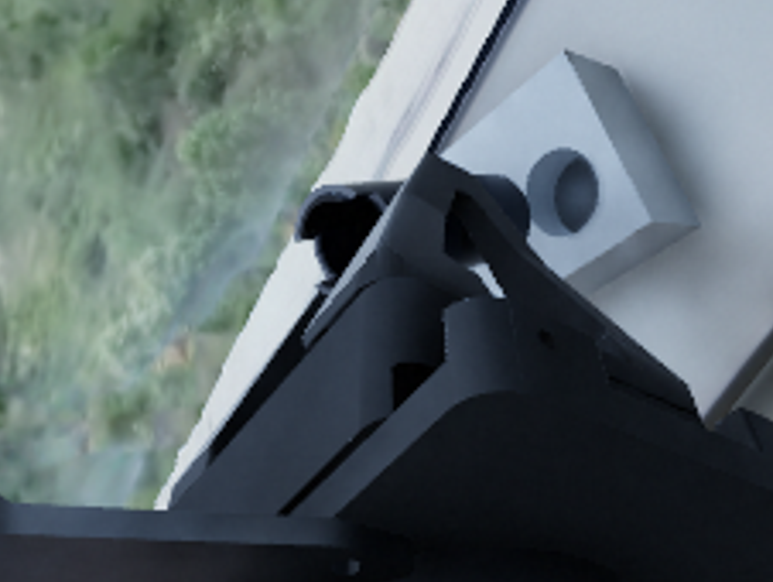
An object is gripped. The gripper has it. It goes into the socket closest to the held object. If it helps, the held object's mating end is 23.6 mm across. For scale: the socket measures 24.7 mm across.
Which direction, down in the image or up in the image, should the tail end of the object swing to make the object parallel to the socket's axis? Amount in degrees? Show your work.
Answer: Leading end at (494, 217)
50 mm back along its center line: (369, 236)
If it were straight, that would be at (351, 206)
The difference has a component of 26.9 px down in the image
At about 4.57 px/mm, that's 26.9 / 4.57 = 5.9 mm
Its tail end leans asin(5.9 / 50) = 7° that way, so its leading end points up in the image
Answer: up, 7°
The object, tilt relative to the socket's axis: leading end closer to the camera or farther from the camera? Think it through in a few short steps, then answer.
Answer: If it were straight, the object would be seen about 39° from end-on
It's seen about 33° from end-on
Its tail end leans 39 - 33 = 6° closer to the camera, so its leading end points farther from the camera
Answer: farther
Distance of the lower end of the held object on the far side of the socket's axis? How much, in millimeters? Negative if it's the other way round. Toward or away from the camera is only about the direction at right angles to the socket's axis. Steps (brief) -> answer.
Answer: Leading end at (494, 217), socket at (560, 192)
Gap along the axis ≈ 13.9 mm
Pushed straight in, it lands at (525, 219)
Its miss has a component of 32.1 px farther from the camera
Scale that way ≈ 2.88 px/mm
Offset = 32.1 / 2.88 = 11.1 mm
Answer: 11.1
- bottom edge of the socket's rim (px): (556, 236)
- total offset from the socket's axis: 14.0 mm
